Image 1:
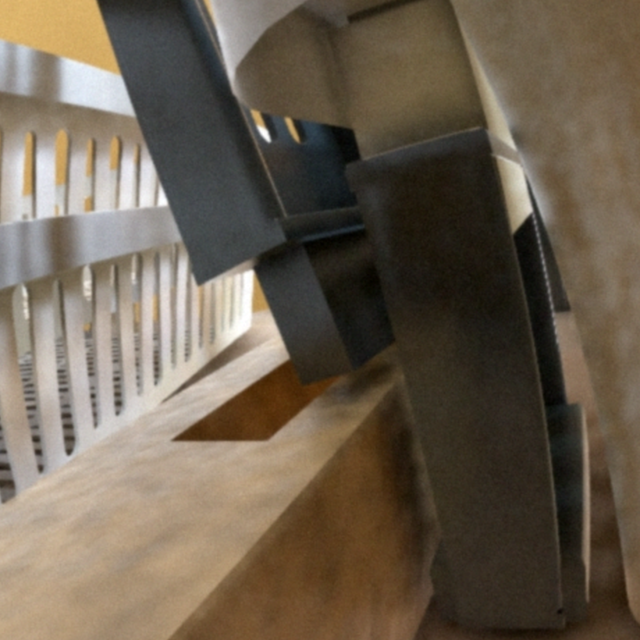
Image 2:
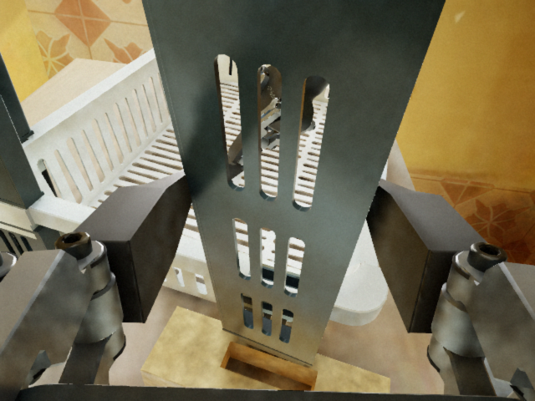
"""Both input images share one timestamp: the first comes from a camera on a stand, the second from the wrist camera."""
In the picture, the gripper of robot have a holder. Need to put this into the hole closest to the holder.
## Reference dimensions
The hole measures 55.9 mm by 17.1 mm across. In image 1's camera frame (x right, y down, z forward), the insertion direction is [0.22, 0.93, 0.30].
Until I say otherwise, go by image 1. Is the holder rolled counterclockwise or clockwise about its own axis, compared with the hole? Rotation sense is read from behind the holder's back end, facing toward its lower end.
Clockwise
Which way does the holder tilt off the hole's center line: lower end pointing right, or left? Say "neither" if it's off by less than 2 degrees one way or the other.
Right
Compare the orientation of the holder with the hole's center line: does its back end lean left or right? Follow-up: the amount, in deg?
9 degrees left
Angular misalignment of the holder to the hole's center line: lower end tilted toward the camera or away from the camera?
Toward
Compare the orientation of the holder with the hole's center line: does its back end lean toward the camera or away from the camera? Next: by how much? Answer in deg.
7 degrees away
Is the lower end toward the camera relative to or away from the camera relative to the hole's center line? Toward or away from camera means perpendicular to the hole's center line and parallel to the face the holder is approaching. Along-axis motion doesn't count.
Toward
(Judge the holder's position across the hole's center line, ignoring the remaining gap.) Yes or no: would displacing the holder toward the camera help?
No
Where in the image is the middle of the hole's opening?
[310, 368]
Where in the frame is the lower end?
[384, 339]
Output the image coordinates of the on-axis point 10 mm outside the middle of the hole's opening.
[296, 312]
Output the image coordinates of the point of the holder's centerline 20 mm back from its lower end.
[339, 226]
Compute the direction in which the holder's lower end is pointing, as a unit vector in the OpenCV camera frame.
[0.37, 0.91, 0.18]
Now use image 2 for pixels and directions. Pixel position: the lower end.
[270, 345]
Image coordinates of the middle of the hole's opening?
[269, 369]
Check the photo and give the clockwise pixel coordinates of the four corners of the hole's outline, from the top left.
[230, 341], [317, 371], [312, 400], [219, 367]
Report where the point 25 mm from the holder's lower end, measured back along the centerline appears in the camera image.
[271, 331]
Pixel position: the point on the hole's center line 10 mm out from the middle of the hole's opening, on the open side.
[270, 361]
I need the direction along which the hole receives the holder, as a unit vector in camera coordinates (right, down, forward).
[-0.09, 0.75, 0.66]
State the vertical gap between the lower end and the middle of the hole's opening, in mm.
2.7
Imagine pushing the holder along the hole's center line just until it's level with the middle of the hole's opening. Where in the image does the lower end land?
[270, 347]
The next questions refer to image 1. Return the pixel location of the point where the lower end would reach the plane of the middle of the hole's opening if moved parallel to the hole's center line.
[387, 354]
